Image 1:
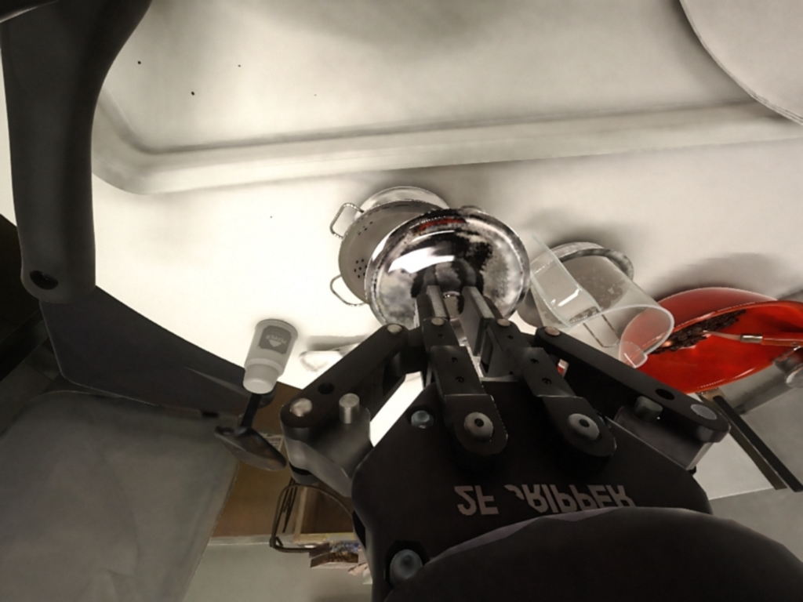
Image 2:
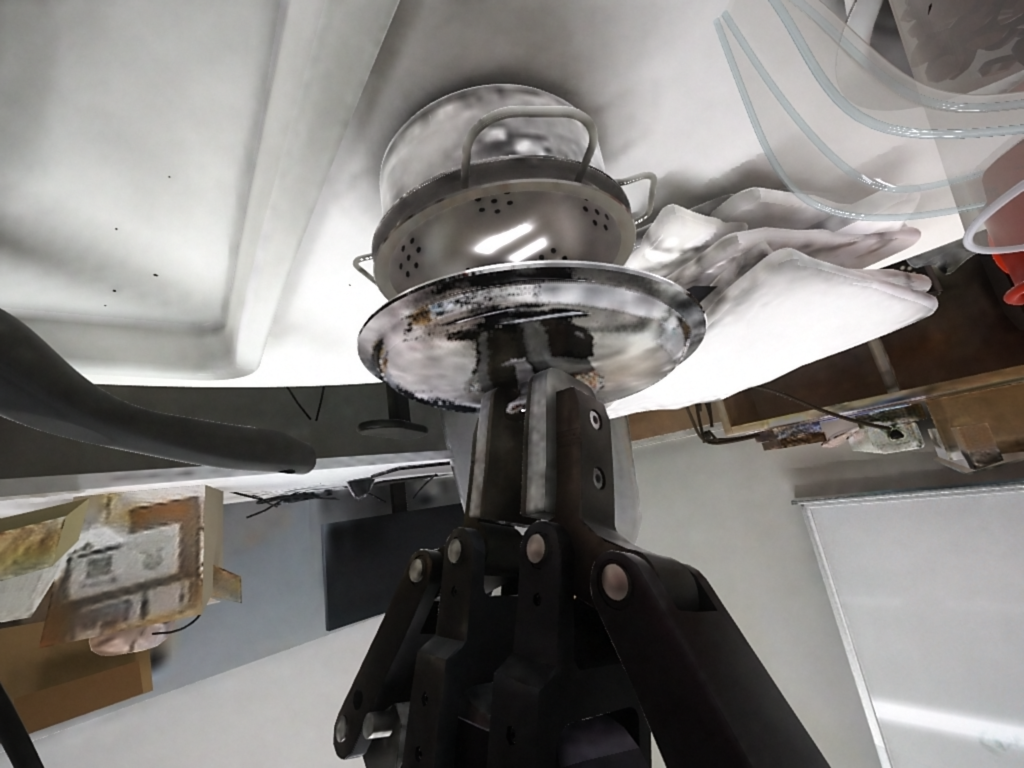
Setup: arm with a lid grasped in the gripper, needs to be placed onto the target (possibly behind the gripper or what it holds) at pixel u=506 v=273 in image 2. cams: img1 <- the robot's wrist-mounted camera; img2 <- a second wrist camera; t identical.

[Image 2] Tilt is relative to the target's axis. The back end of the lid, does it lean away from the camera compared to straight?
No
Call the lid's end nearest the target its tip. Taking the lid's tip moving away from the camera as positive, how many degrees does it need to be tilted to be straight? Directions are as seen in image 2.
-5.3°
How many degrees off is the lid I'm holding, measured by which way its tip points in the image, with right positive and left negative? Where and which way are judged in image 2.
6.0°
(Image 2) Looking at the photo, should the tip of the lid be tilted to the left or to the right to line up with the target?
To the left.
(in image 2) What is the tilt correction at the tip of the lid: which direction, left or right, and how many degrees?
Left, 6.0°
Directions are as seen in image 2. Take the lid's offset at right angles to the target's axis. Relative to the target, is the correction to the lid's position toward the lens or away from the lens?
Away from the lens
